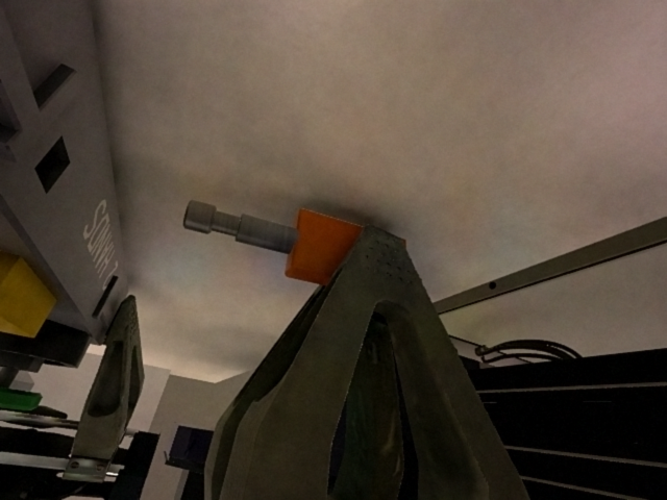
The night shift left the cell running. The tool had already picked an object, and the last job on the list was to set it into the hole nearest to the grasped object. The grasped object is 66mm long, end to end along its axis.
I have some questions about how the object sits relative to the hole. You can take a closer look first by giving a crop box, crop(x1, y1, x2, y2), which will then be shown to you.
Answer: crop(0, 0, 380, 380)
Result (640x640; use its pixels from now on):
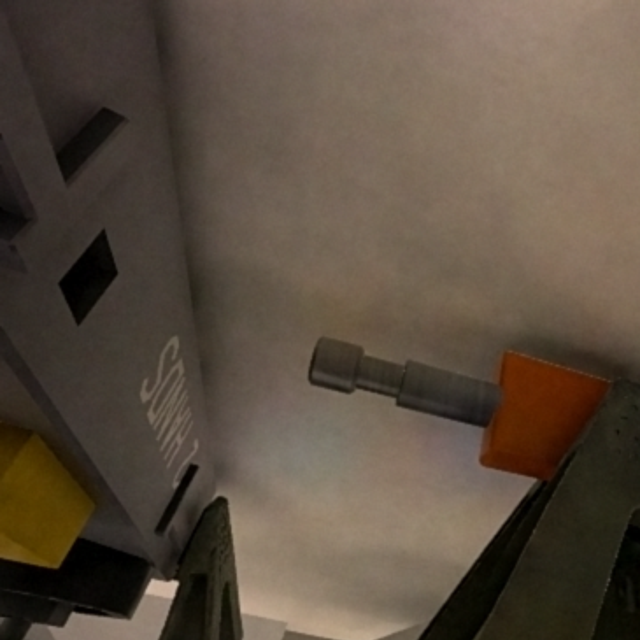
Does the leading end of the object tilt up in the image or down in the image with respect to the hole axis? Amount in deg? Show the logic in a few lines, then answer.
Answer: Leading end at [314, 359]
30 mm back along its center line: [499, 408]
If it were straight, that would be at [492, 423]
The difference has a component of 16.7 px up in the image
At about 5.78 px/mm, that's 16.7 / 5.78 = 2.9 mm
Its tail end leans asin(2.9 / 30) = 6° that way, so its leading end points down in the image
=> down, 6 deg
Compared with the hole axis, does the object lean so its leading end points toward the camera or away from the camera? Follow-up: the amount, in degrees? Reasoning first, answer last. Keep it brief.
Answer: If it were straight, the object would be seen about 86° from end-on
It's seen about 83° from end-on
Its tail end leans 86 - 83 = 3° toward the camera, so its leading end points away from the camera
=> away, 3 deg
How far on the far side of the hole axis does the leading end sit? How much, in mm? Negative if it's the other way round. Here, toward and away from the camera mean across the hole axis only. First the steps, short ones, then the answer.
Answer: Leading end at [314, 359], hole at [90, 278]
Gap along the axis ≈ 26.4 mm
Pushed straight in, it lands at [114, 286]
Its miss has a component of 25.2 px away from the camera
Scale that way ≈ 3.63 px/mm
Offset = 25.2 / 3.63 = 6.9 mm
=> 6.9
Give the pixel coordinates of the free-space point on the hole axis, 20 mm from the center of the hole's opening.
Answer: [262, 340]
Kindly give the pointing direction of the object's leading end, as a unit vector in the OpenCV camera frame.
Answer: [-0.92, -0.24, -0.32]
